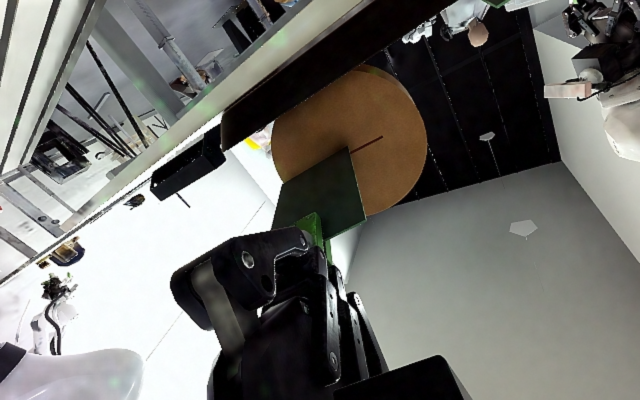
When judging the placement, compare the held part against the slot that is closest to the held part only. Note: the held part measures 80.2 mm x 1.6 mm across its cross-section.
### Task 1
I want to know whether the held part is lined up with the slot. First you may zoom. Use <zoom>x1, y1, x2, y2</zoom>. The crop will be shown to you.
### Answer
<zoom>230, 50, 440, 260</zoom>
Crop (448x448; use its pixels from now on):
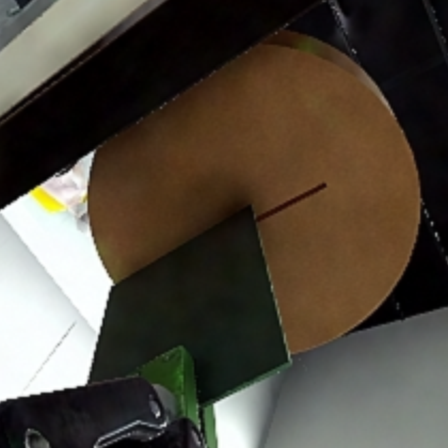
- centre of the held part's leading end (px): (178, 248)
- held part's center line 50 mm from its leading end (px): (176, 301)
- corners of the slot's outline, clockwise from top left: (173, 259), (325, 182), (327, 186), (175, 263)
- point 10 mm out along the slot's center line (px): (243, 234)
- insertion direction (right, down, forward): [0.17, -0.54, 0.83]
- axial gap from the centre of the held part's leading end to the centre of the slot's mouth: 5.9 mm
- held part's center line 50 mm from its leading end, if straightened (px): (155, 301)
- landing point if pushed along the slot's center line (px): (180, 242)
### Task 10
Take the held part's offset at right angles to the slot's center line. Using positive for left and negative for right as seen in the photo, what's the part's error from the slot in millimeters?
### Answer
+26.7 mm
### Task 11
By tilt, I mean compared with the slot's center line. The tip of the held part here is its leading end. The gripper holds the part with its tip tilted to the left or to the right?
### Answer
The tip is tilted to the left.
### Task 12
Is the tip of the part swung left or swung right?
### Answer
It's swung left.
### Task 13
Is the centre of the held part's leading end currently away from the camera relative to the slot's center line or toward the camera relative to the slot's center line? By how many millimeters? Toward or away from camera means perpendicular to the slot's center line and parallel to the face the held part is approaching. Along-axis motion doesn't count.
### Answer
away, 19.1 mm
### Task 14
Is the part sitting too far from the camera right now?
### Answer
Yes
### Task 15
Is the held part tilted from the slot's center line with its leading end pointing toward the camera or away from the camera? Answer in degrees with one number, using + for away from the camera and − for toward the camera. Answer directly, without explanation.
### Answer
3
